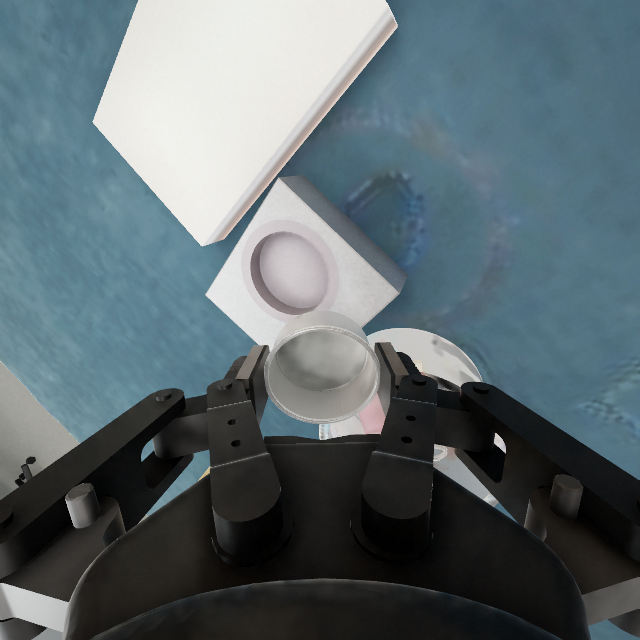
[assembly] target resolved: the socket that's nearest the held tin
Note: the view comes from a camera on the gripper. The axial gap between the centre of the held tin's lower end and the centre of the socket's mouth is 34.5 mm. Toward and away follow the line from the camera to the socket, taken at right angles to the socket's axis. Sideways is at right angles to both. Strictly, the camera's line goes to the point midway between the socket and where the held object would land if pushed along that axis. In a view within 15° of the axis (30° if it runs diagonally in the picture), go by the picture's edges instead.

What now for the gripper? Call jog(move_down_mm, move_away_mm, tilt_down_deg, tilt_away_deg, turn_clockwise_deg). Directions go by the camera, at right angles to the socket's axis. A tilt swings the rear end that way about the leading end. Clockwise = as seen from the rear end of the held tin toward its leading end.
jog(-42.0, 3.9, -15, 15, 0)
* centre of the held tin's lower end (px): (321, 353)
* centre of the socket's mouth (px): (287, 275)
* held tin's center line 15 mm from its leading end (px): (322, 370)
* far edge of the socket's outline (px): (264, 301)
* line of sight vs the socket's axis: 32°
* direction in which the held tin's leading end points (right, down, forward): [-0.01, -0.43, 0.90]
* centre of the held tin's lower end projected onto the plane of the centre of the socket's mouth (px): (342, 323)
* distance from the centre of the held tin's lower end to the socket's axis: 42.2 mm
